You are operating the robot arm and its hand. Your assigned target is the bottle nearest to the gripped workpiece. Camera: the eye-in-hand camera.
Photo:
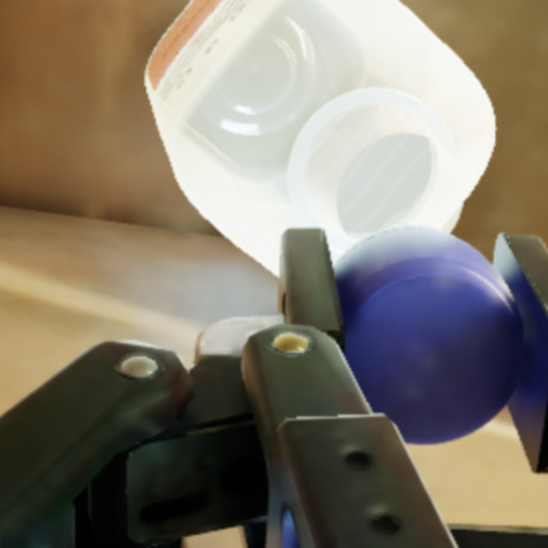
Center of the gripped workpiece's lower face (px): (406, 309)
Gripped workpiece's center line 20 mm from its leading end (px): (426, 352)
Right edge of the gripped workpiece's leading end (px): (495, 309)
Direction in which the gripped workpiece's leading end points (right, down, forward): [0.00, -0.22, 0.98]
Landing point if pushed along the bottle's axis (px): (382, 280)
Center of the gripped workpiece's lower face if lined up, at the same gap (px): (427, 220)
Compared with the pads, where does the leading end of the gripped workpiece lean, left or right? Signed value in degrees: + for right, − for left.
0
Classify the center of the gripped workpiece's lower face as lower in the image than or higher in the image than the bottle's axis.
Lower
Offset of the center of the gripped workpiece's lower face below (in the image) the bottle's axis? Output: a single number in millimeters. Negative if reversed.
+15
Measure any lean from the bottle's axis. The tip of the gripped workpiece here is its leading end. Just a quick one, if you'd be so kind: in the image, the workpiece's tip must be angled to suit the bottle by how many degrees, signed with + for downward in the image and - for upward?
-3°
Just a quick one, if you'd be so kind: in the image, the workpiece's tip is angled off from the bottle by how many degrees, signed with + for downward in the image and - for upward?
+3°
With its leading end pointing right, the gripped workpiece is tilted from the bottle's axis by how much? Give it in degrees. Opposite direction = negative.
+9
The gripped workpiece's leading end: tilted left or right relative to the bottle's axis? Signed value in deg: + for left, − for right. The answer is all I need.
-9
